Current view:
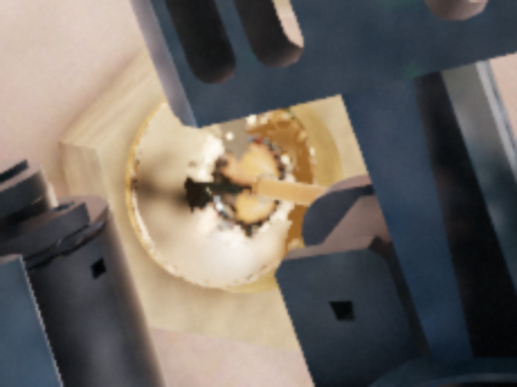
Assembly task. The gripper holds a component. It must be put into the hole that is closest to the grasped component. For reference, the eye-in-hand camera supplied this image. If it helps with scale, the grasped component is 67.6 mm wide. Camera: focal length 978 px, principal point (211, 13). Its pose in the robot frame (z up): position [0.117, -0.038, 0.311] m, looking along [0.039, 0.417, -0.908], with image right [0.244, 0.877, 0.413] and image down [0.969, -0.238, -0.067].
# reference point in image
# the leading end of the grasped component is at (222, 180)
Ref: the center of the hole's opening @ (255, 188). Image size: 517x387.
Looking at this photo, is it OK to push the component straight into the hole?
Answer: No. Move the component 13.1 mm away from the viewer. Then guide it straight in.

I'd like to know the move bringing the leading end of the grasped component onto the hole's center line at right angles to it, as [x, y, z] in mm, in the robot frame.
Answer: [6.4, 11.5, 0.0]

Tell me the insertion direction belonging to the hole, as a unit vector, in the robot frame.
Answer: [0.00, 0.00, -1.00]

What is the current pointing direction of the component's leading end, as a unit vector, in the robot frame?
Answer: [0.02, 0.00, -1.00]

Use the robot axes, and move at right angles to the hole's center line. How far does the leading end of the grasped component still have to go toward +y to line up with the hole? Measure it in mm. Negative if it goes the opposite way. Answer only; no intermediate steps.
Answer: 11.5
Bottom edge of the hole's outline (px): (235, 292)
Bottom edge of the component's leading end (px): (202, 285)
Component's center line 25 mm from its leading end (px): (256, 186)
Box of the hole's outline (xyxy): [160, 84, 343, 292]
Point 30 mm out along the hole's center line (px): (300, 197)
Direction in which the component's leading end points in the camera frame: [-0.41, 0.08, 0.91]
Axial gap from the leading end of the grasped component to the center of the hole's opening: 0.8 mm
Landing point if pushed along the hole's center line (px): (221, 180)
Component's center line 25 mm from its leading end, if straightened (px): (256, 187)
